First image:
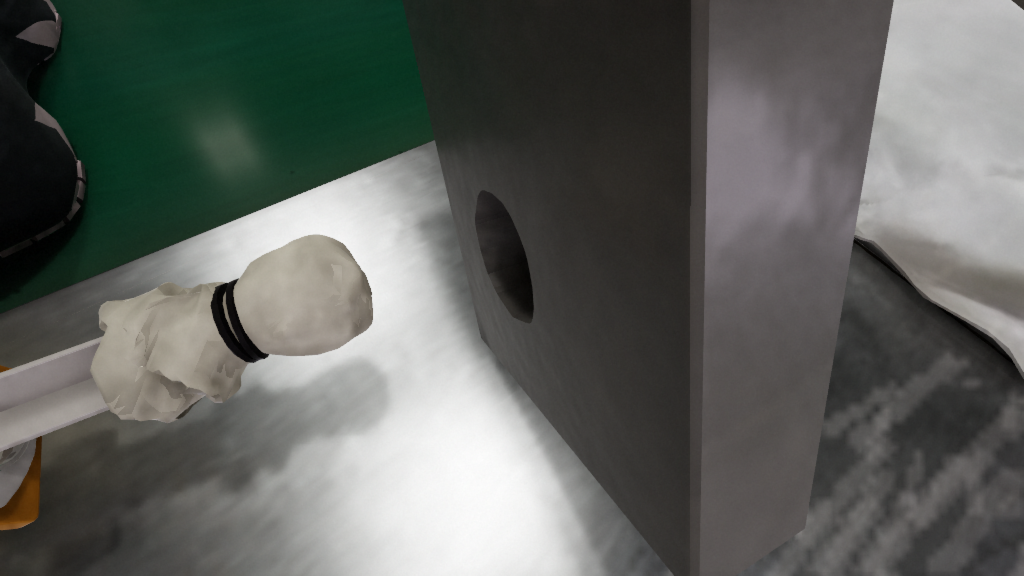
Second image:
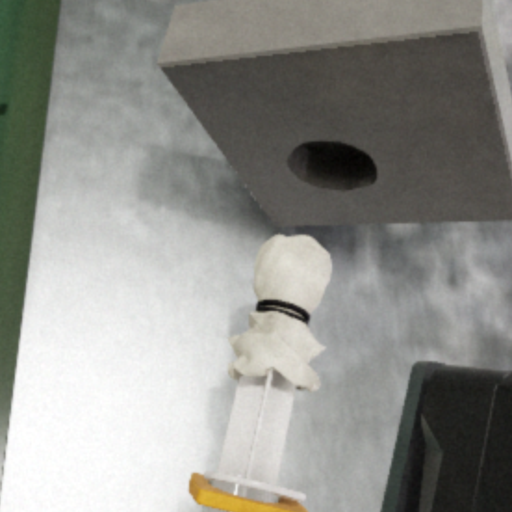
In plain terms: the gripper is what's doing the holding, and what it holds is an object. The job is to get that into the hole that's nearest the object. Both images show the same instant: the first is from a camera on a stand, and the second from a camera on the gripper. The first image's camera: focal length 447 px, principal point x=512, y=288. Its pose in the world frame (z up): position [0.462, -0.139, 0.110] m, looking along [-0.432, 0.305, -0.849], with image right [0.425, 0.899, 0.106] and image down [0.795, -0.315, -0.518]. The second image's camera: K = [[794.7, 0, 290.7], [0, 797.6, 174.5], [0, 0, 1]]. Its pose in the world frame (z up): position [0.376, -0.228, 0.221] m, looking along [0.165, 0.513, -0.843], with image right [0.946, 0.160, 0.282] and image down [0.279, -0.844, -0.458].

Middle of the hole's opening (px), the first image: x=502, y=259
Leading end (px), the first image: x=366, y=279
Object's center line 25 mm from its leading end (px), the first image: x=215, y=335
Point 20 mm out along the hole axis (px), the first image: x=394, y=294
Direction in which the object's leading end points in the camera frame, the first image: [0.91, -0.37, 0.19]
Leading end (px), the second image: x=300, y=239
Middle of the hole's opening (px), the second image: x=332, y=167
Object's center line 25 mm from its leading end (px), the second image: x=279, y=335
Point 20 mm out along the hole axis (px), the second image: x=322, y=232
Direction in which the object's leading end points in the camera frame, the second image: [0.21, -0.89, 0.40]
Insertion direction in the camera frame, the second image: [0.16, -0.84, 0.51]
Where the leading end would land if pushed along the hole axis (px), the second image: x=314, y=163
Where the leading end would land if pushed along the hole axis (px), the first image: x=490, y=240

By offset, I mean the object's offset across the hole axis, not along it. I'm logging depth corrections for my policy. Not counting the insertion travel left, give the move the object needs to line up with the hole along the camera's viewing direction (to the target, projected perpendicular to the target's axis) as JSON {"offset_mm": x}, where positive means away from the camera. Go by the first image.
{"offset_mm": -3.4}

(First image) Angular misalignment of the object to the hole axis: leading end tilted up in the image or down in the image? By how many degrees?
Up, 3 degrees

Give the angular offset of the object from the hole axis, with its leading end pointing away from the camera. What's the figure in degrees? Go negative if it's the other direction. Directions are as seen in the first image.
-7
